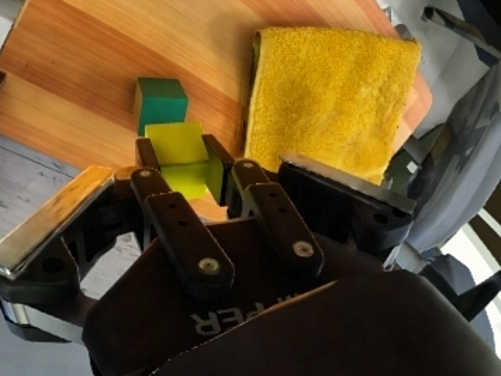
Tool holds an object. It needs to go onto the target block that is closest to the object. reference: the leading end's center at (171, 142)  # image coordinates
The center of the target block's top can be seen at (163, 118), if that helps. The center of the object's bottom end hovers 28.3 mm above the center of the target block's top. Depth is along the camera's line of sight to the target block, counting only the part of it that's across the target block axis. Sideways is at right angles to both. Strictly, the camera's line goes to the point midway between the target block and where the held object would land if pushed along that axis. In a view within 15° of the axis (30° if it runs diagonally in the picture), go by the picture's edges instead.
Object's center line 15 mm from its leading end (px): (175, 162)
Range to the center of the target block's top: 21.0 cm
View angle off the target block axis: 34°
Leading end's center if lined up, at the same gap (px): (171, 145)
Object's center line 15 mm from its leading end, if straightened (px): (176, 159)
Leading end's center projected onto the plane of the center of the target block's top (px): (162, 116)
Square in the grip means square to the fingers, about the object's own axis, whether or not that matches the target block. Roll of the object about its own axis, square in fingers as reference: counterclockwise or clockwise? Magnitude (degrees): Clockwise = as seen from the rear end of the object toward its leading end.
2° counterclockwise
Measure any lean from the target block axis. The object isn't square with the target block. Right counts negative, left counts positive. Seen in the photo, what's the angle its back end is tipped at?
3°
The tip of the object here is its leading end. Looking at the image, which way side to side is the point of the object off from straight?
Right
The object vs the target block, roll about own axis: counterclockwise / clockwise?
Counterclockwise
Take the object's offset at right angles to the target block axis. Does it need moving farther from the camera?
Yes.
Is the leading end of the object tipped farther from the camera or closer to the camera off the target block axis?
Closer
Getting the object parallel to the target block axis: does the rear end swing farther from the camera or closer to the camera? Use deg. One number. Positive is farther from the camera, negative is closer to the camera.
-6
